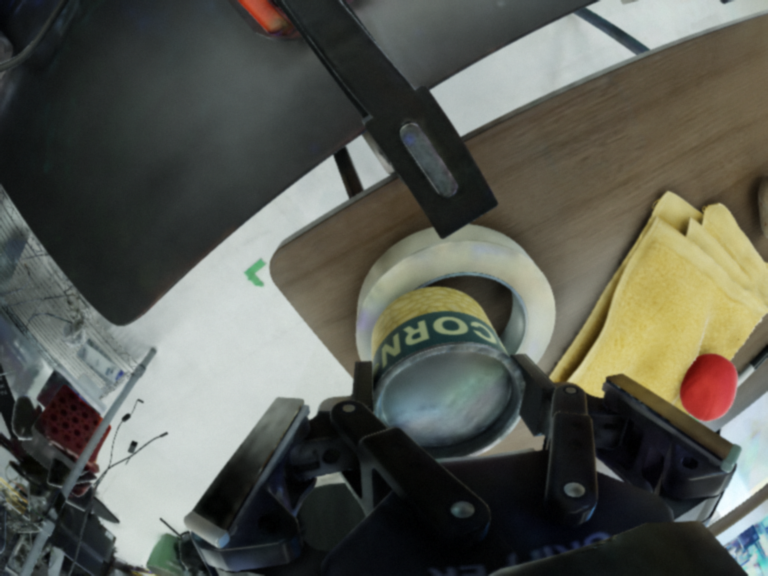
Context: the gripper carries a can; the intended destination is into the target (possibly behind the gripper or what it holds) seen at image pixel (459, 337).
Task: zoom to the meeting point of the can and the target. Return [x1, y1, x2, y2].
[290, 170, 610, 490]
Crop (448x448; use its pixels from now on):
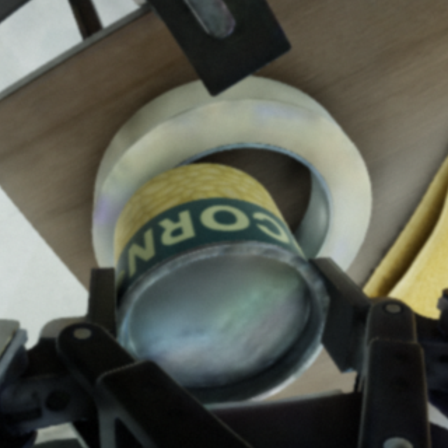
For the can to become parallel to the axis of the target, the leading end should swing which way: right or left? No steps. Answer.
Right
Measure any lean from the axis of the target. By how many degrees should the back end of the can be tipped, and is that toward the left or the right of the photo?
2°, toward the left.
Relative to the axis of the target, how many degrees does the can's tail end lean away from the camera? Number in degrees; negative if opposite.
-4
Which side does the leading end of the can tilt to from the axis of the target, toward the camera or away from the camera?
Away
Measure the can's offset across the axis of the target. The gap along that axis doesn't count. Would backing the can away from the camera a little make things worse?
No
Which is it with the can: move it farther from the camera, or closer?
Move it farther from the camera, 6 mm.
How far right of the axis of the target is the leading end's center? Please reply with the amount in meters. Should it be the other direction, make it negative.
-0.015
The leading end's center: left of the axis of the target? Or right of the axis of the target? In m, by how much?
Left, 0.015 m
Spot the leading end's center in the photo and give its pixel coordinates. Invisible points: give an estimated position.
[198, 239]
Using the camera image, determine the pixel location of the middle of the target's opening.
[237, 234]
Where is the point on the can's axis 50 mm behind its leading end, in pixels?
[220, 326]
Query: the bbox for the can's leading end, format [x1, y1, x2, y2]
[114, 162, 279, 305]
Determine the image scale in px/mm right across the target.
2.5
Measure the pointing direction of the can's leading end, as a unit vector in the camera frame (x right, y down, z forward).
[-0.03, -0.40, 0.92]
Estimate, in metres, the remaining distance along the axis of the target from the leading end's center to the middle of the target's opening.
0.005 m
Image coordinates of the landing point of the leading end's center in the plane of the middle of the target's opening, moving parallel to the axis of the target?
[196, 232]
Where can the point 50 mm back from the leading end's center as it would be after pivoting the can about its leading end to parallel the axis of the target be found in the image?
[218, 336]
